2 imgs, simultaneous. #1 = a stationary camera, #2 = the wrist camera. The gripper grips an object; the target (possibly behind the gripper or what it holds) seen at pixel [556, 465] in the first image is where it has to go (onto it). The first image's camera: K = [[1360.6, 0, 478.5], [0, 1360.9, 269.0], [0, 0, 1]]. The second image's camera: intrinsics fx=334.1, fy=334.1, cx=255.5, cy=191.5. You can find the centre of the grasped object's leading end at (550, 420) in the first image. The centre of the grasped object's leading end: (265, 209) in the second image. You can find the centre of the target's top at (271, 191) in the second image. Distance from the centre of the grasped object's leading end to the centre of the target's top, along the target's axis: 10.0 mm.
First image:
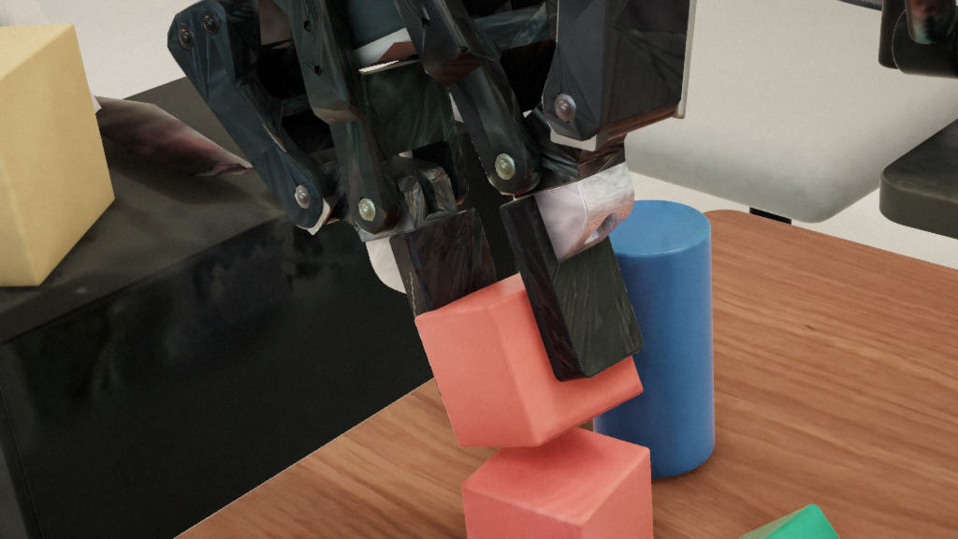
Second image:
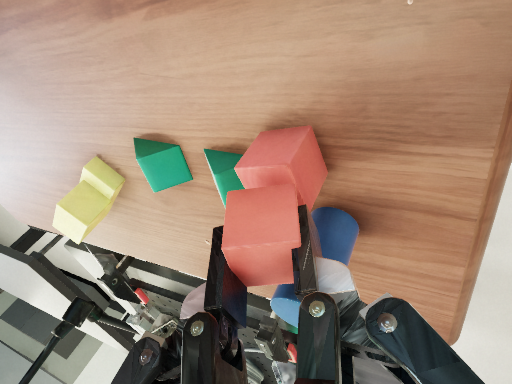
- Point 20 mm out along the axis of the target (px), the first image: (549, 384)
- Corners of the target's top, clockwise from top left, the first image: (458, 484), (534, 412), (652, 446), (580, 525)
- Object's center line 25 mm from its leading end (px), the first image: (511, 307)
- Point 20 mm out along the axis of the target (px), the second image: (252, 223)
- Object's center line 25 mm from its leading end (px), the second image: (267, 257)
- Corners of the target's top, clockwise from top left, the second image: (232, 167), (287, 164), (309, 215), (257, 213)
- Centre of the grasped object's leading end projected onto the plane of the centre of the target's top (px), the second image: (274, 193)
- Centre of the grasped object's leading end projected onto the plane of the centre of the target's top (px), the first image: (553, 460)

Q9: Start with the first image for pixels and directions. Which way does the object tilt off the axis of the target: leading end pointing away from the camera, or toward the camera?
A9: Toward

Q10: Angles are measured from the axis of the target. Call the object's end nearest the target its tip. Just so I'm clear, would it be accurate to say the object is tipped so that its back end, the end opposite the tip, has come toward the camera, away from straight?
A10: No

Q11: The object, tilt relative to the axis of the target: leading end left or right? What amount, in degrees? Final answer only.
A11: Right, 14°

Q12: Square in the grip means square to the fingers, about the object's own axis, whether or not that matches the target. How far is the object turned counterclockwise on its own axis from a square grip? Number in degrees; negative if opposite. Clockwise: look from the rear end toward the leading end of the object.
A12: -12

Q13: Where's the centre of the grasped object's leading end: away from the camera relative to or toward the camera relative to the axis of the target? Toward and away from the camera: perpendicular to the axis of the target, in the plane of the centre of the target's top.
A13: Away

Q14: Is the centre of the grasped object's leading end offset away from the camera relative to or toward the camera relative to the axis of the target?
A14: Away

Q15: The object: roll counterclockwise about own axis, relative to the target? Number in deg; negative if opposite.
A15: -16

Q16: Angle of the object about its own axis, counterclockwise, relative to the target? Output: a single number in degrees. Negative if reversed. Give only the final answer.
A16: -16
